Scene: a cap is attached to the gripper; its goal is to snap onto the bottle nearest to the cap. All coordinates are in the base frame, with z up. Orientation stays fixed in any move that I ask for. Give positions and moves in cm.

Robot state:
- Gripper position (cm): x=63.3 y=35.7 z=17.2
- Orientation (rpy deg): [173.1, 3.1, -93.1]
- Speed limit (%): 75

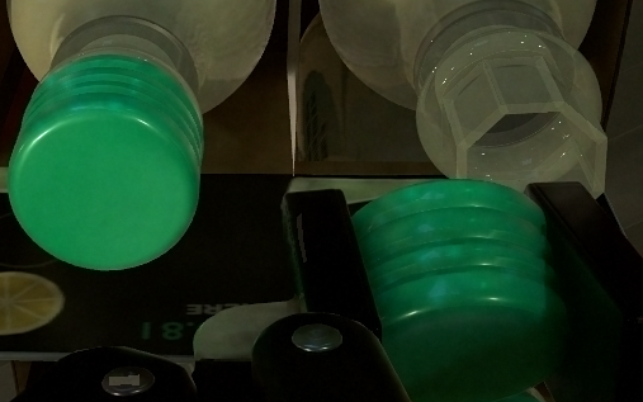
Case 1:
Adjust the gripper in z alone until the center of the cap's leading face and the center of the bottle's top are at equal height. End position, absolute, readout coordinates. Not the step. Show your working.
Now at x=63.3 y=35.7 z=17.2
Move by x=0.0 y=0.0 z=-1.1
x: 63.3 + 0.0 = 63.3
y: 35.7 + 0.0 = 35.7
z: 17.2 - 1.1 = 16.1
=> x=63.3 y=35.7 z=16.1
